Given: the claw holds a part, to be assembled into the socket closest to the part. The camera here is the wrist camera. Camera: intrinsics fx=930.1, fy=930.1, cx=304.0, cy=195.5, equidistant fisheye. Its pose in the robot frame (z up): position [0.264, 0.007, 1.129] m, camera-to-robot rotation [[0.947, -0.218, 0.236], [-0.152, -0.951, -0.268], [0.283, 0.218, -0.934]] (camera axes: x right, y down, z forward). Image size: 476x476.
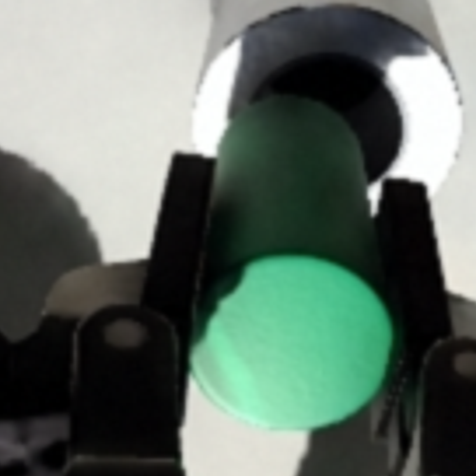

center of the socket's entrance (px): (327, 131)
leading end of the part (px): (288, 167)
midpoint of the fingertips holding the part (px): (290, 218)
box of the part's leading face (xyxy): [213, 95, 362, 235]
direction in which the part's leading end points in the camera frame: [-0.02, -0.41, 0.91]
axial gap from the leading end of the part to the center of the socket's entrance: 6 mm
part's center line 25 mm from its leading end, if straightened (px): (286, 244)
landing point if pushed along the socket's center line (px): (288, 152)

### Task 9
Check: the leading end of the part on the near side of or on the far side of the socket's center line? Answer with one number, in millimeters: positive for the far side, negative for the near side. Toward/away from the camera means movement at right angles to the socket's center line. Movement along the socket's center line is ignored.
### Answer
5

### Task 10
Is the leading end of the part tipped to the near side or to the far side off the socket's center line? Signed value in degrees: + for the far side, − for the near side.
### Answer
8.8

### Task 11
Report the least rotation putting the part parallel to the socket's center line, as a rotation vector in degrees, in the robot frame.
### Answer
[8, -2, 2]

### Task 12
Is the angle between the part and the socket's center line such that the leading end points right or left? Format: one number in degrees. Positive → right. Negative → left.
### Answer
-0.9

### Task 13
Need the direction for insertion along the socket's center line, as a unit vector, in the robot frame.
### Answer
[0.31, 0.30, -0.90]

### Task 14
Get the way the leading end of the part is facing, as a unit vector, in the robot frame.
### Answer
[0.29, 0.15, -0.94]

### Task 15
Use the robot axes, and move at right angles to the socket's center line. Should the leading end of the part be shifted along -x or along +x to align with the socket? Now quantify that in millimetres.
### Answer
8 mm +x
